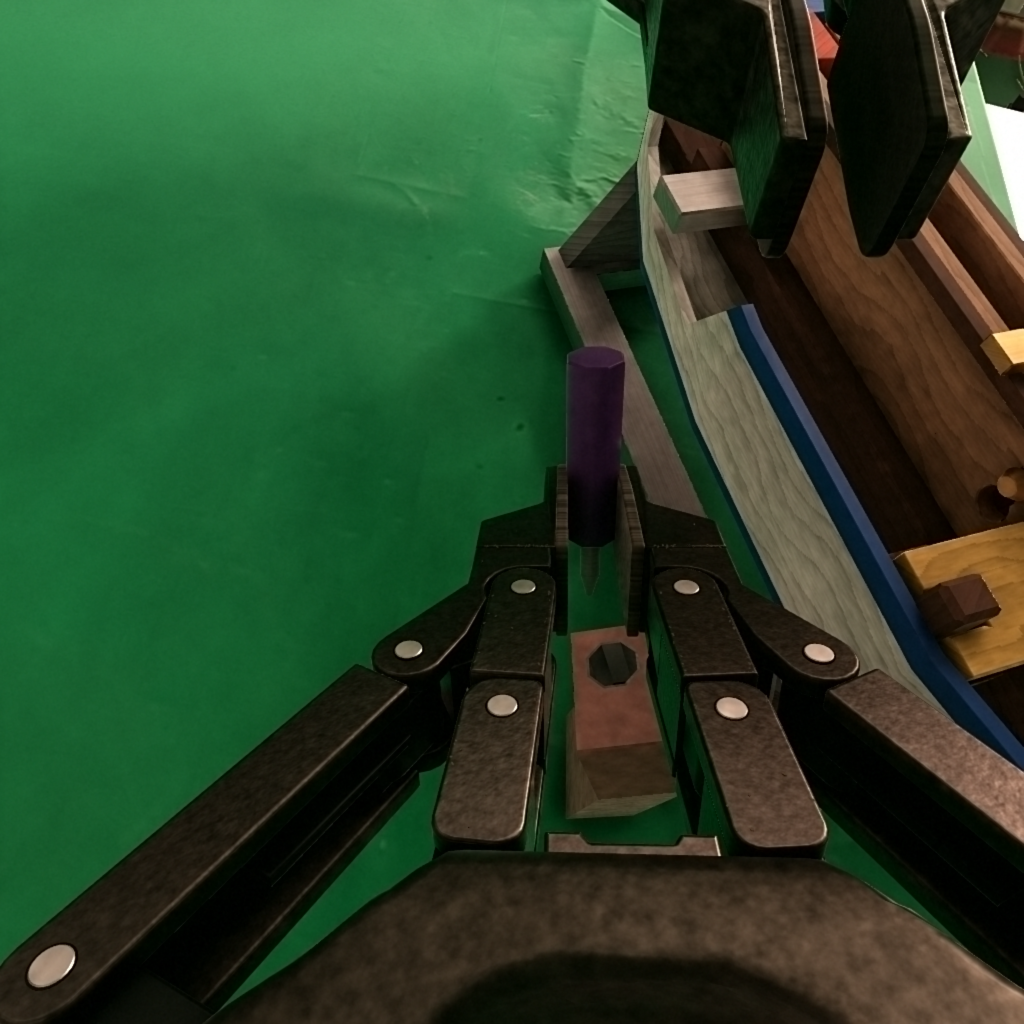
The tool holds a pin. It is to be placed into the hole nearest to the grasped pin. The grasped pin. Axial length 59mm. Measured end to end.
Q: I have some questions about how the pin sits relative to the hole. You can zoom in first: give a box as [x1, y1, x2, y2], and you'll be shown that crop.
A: [390, 480, 730, 820]
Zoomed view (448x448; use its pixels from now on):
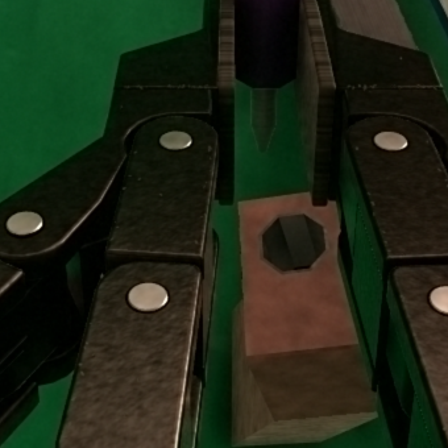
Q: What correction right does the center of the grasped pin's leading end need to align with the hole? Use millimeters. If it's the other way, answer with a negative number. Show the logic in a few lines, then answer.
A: Leading end at [262, 149], hole at [293, 242]
Gap along the axis ≈ 31.5 mm
Pushed straight in, it lands at [292, 240]
Its miss has a component of 0.7 px left
Scale that way ≈ 5.0 px/mm
Offset = 0.7 / 5.0 = 0.1 mm
Final answer: +0.1
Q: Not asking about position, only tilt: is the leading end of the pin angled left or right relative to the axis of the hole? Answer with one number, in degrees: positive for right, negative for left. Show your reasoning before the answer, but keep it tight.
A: Leading end at [262, 149]
20 mm back along its center line: [265, 57]
If it were straight, that would be at [239, 79]
The difference has a component of 31.4 px right
At about 6.05 px/mm, that's 31.4 / 6.05 = 5.2 mm
Its back end leans asin(5.2 / 20) = 15° that way, so its leading end points left
Final answer: -15
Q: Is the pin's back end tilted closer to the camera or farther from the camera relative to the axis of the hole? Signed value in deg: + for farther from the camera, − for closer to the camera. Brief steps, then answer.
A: Leading end at [262, 149]
20 mm back along its center line: [265, 57]
If it were straight, that would be at [239, 79]
The difference has a component of 17.6 px farther from the camera
At about 4.5 px/mm, that's 17.6 / 4.5 = 3.9 mm
Its back end leans asin(3.9 / 20) = 11° that way, so its leading end points closer to the camera
Final answer: +11
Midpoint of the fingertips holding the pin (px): [264, 24]
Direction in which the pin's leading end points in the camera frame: [0.03, 0.83, 0.55]
